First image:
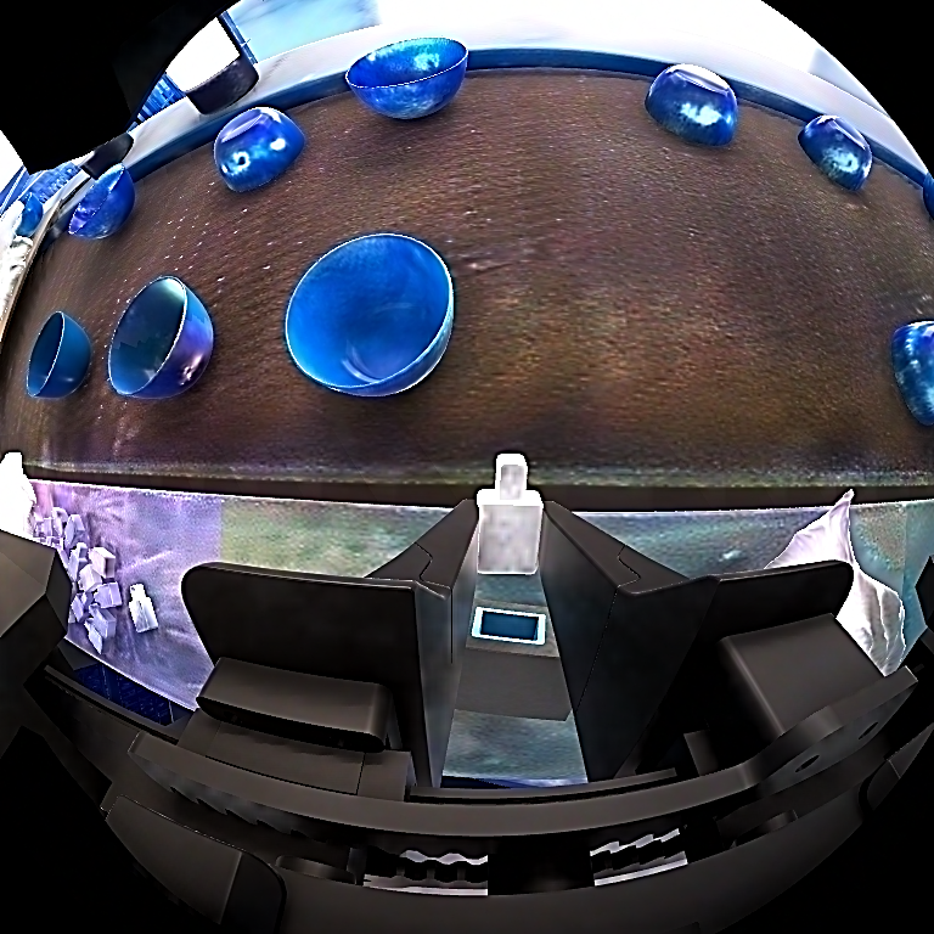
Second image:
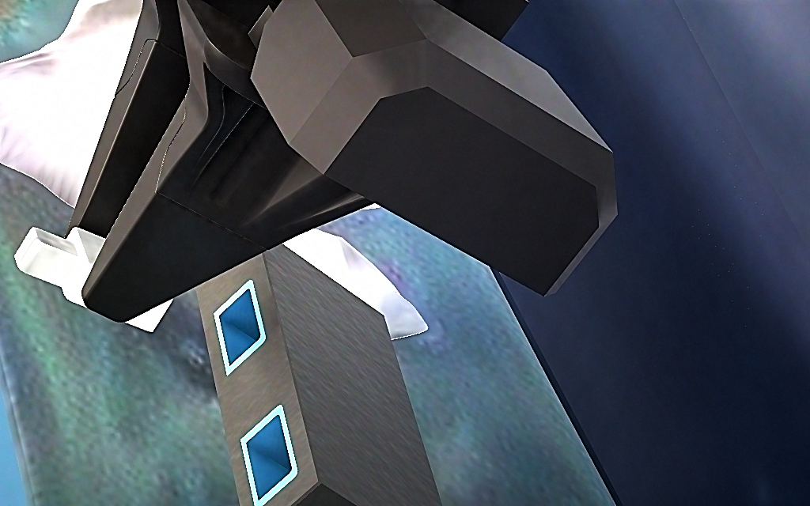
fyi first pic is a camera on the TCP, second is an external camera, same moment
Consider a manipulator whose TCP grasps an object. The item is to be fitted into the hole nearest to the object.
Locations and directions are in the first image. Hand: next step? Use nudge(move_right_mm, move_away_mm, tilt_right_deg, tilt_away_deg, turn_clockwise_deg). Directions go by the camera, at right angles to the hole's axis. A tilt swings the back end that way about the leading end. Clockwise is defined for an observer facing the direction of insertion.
nudge(3.8, -3.0, 3, -11, 7)
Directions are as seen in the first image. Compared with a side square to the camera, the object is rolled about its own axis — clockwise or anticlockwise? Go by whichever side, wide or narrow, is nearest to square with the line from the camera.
anticlockwise
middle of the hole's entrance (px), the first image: (509, 625)
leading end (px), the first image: (505, 566)
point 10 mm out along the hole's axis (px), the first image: (513, 604)
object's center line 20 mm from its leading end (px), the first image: (509, 501)
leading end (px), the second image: (157, 295)
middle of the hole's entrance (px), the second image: (239, 326)
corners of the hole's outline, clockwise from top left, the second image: (218, 315), (249, 287), (261, 337), (229, 366)
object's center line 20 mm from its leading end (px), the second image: (76, 263)
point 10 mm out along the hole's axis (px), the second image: (206, 304)
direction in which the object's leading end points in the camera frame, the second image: [0.79, 0.35, 0.50]
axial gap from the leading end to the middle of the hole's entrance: 22.2 mm
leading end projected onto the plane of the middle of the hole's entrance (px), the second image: (232, 345)
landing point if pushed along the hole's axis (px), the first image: (498, 616)
